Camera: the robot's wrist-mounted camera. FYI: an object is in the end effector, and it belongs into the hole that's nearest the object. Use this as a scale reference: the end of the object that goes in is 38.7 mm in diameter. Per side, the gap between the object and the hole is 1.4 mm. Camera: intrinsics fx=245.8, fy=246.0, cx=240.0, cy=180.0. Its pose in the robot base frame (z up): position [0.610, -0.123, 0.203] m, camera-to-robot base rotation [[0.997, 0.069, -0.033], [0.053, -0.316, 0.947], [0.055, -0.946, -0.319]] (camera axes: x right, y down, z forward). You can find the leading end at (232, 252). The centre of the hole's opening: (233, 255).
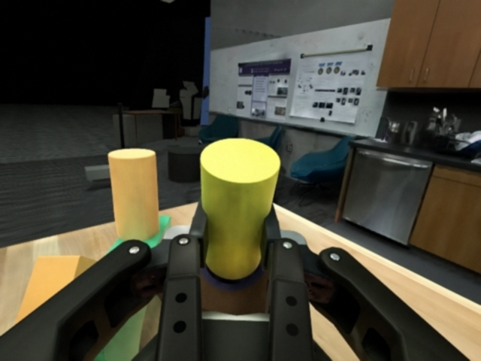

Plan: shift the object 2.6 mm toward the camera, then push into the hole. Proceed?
Not yet. That move goes the wrong way. Tilt the object's back end 8.1 degrees left, pivoting on its leading end. Move the object 2.6 mm away from the camera. Then push it straight in.
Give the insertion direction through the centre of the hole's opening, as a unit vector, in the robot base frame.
[0.10, 0.36, -0.93]
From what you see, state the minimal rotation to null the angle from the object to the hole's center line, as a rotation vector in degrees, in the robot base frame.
[1, -8, -3]
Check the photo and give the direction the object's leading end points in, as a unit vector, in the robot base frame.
[-0.04, 0.34, -0.94]
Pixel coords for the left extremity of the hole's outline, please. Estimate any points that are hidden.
(203, 260)
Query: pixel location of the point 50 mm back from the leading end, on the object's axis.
(237, 197)
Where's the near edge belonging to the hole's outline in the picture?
(238, 283)
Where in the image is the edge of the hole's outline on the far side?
(230, 231)
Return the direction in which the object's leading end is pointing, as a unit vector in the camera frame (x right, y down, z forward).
[-0.07, 0.78, 0.62]
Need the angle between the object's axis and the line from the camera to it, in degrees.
34.9 degrees
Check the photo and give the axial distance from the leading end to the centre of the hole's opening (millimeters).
6.7 mm
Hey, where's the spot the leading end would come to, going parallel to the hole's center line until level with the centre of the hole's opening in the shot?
(233, 258)
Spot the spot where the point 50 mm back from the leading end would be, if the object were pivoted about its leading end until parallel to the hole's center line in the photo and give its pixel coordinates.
(224, 197)
